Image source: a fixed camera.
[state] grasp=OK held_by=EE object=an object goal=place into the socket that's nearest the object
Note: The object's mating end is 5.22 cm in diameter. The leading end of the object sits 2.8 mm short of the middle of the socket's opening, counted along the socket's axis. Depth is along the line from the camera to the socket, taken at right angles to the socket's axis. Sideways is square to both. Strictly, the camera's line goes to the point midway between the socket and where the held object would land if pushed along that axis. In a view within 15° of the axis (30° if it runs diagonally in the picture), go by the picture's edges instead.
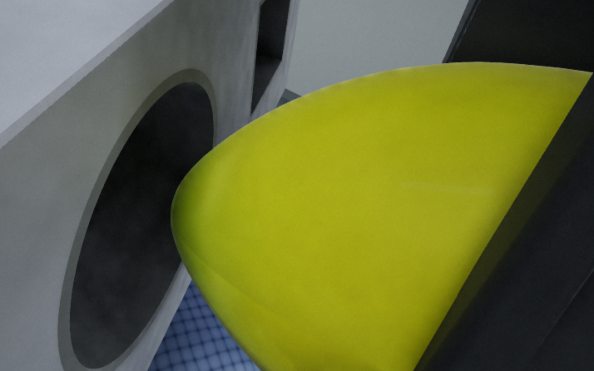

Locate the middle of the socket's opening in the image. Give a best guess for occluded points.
(160, 217)

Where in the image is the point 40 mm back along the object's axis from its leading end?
(425, 254)

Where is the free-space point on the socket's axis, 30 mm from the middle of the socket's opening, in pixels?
(322, 280)

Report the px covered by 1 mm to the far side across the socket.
1.7

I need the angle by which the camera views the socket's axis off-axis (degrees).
71 degrees

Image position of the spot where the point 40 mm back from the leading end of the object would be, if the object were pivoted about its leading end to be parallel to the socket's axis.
(415, 295)

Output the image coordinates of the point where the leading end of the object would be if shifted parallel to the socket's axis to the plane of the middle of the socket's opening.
(162, 201)

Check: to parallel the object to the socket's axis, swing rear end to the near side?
No

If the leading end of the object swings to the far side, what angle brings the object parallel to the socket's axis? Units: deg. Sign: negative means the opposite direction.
-5

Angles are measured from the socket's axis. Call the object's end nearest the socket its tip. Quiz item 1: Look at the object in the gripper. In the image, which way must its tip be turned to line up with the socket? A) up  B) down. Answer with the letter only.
A

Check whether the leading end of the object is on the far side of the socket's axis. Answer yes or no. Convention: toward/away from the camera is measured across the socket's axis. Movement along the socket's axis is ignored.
No

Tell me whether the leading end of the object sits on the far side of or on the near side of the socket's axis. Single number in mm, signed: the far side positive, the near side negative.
-2

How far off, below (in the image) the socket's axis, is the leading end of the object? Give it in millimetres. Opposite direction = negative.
-3

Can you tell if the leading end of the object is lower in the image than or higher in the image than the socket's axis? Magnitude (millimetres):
Higher, 3 mm
